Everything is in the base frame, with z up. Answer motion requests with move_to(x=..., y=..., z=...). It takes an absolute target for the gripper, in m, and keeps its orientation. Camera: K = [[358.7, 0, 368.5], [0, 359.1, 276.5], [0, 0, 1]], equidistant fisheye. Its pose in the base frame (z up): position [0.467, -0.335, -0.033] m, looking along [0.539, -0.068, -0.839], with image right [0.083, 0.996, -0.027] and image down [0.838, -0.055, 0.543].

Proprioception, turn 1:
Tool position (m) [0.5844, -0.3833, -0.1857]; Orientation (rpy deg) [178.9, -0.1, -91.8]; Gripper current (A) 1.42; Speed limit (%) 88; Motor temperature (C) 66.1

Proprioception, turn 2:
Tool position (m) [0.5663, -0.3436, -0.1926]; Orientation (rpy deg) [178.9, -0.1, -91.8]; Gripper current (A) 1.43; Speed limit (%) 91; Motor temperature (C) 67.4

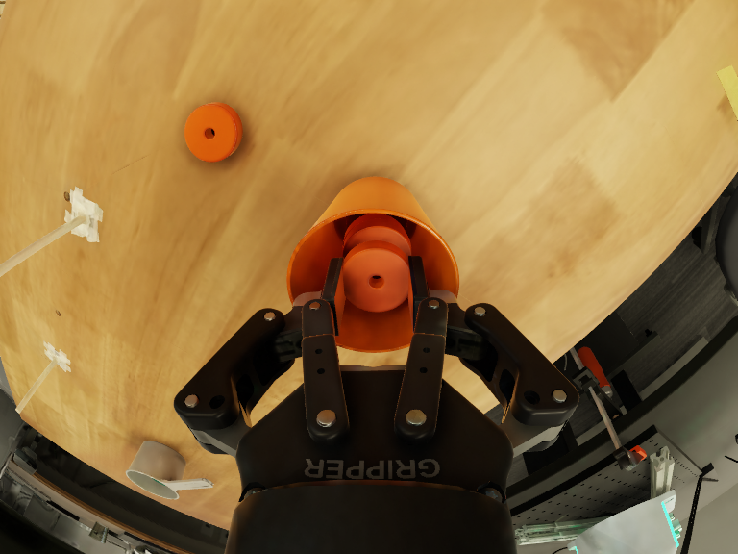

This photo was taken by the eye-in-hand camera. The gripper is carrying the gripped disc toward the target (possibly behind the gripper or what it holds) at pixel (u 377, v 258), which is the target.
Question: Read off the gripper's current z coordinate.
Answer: -0.1926 m

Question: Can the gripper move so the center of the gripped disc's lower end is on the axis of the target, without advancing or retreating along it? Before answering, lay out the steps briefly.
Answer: Now at [0.5663, -0.3436, -0.1926]
Move by [-0.0066, 0.0008, 0.0000]
x: 0.5663 - 0.0066 = 0.5597
y: -0.3436 + 0.0008 = -0.3428
z: -0.1926 + 0.0000 = -0.1926
Answer: move_to(x=0.5597, y=-0.3428, z=-0.1926)

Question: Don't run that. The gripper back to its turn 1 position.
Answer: move_to(x=0.5844, y=-0.3833, z=-0.1857)
